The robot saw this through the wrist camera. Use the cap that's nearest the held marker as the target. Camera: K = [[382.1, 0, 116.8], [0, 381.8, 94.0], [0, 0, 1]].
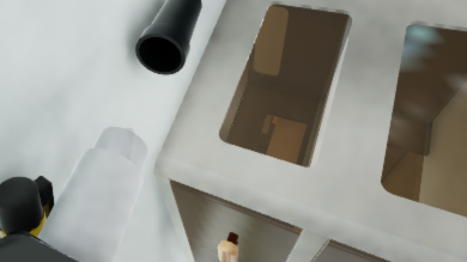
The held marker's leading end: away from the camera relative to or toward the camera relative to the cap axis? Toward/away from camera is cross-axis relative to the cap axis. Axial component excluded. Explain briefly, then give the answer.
Leading end at [130, 129], cap at [159, 55]
Gap along the axis ≈ 34.2 mm
Pushed straight in, it lands at [169, 47]
Its miss has a component of 10.6 px toward the camera
Scale that way ≈ 2.41 px/mm
Offset = 10.6 / 2.41 = 4.4 mm
Answer: Toward
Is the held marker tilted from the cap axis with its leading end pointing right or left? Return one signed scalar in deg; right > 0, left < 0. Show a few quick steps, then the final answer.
Leading end at [130, 129]
30 mm back along its center line: [81, 238]
If it were straight, that would be at [79, 238]
The difference has a component of 1.6 px right
At about 4.96 px/mm, that's 1.6 / 4.96 = 0.3 mm
Its rear end leans asin(0.3 / 30) = 1° that way, so its leading end points left
Answer: -1
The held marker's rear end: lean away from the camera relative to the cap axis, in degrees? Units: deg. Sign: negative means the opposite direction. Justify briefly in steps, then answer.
Leading end at [130, 129]
30 mm back along its center line: [81, 238]
If it were straight, that would be at [79, 238]
The difference has a component of 0.1 px toward the camera
At about 1.69 px/mm, that's 0.1 / 1.69 = 0.1 mm
Its rear end leans asin(0.1 / 30) = 0° that way
Answer: 0
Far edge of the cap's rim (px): [153, 69]
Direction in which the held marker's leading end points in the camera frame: [0.36, -0.68, 0.64]
